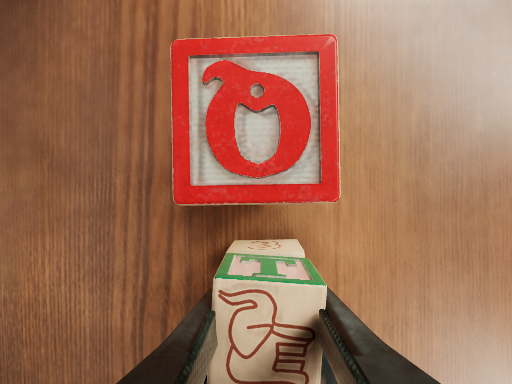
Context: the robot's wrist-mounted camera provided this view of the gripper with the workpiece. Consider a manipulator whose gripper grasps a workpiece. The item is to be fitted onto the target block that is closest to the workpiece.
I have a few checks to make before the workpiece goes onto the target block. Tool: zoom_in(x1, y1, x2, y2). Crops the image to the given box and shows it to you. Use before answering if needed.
zoom_in(170, 210, 340, 380)
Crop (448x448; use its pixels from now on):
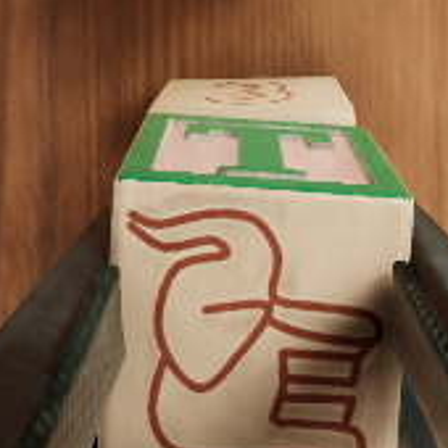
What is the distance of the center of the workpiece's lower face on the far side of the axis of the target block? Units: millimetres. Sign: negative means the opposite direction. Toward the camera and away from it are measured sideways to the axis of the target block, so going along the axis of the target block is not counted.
-0.1
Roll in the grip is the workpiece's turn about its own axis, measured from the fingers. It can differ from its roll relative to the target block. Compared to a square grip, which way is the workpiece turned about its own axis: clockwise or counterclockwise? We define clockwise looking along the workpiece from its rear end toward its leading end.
Clockwise
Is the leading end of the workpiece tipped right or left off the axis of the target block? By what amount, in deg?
Left, 1°
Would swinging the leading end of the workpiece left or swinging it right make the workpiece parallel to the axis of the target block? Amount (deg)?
Right, 1°
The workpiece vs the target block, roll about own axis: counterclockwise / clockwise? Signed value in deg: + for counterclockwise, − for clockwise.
-5
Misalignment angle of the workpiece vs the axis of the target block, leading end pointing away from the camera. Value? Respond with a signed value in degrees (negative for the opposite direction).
-1
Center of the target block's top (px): (252, 215)
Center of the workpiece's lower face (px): (249, 229)
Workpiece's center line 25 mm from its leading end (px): (253, 317)
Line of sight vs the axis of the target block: 18°
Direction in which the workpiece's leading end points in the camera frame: [0.01, -0.02, 1.00]
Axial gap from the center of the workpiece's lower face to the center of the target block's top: 6.0 mm
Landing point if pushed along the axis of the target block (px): (250, 214)
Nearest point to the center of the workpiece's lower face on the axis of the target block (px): (252, 230)
